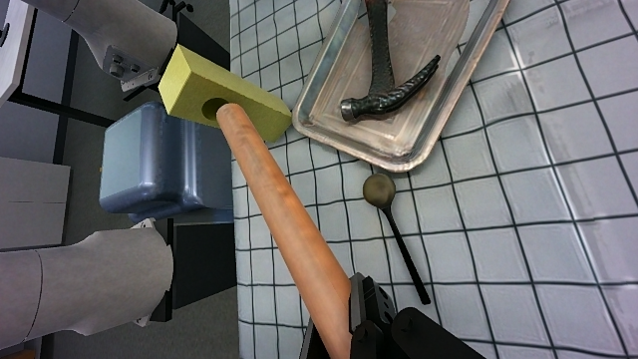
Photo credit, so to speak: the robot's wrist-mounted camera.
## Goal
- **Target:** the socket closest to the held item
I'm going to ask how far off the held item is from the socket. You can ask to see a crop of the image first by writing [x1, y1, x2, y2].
[150, 60, 300, 210]
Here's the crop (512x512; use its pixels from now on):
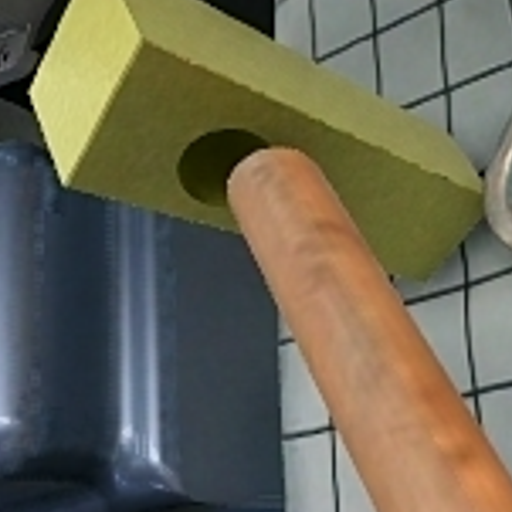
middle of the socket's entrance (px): (229, 169)
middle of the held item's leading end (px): (277, 189)
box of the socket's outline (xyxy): [177, 128, 278, 207]
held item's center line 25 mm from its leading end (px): (303, 238)
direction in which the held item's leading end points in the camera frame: [-0.51, -0.69, 0.51]
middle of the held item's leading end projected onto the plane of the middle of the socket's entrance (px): (254, 147)

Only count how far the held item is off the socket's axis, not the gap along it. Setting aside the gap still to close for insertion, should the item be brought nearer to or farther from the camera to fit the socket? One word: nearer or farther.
farther

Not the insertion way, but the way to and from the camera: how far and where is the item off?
4.4 mm too close to the camera

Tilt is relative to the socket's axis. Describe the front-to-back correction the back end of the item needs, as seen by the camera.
Leaning away from the camera

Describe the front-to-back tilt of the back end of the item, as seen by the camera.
Leaning toward the camera
